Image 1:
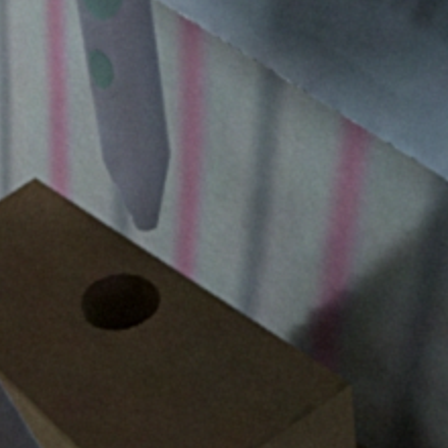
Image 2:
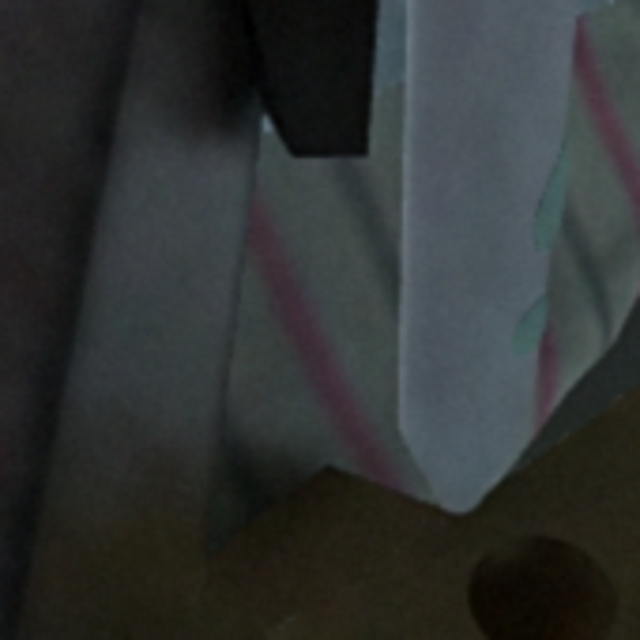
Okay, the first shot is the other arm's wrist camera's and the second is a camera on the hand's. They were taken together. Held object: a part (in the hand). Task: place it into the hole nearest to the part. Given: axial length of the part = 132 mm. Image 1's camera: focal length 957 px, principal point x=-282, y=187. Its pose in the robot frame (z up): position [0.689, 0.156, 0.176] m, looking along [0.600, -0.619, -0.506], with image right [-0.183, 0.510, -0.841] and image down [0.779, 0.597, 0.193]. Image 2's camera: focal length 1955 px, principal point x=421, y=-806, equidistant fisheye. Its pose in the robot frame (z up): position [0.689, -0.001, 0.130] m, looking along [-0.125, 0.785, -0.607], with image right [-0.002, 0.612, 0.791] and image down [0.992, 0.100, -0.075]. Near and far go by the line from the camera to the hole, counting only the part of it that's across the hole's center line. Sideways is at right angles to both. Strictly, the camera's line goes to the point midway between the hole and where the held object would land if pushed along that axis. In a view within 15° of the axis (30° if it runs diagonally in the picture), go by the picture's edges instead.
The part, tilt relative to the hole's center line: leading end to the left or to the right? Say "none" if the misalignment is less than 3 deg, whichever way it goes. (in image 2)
Right
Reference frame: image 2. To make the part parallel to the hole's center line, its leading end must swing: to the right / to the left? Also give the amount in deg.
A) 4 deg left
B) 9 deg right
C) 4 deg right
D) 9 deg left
D
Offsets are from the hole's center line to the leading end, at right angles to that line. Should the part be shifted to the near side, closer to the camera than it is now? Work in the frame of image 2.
Yes
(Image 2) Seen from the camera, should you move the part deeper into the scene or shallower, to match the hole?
Shallower
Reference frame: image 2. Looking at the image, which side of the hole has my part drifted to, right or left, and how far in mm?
Left, 9.3 mm
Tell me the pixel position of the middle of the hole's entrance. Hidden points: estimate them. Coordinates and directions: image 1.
x=118, y=301
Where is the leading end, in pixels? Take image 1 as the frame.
x=146, y=225
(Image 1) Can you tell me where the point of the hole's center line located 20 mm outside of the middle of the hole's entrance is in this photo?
x=93, y=202
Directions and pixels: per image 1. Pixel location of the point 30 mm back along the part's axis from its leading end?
x=119, y=41
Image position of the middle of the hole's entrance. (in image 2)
x=543, y=599
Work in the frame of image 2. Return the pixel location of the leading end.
x=458, y=495
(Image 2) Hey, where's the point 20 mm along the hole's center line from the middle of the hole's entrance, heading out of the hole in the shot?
x=610, y=488
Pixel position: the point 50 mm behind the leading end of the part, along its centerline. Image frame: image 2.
x=488, y=74
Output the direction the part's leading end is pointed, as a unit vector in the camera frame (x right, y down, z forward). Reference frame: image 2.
[-0.02, 0.92, 0.40]
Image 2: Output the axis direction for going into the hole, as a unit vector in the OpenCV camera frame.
[-0.18, 0.89, 0.42]
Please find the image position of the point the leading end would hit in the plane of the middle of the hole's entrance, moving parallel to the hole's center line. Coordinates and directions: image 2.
x=439, y=536
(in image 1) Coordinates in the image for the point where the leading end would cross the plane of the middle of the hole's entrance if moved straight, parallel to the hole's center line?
x=154, y=261
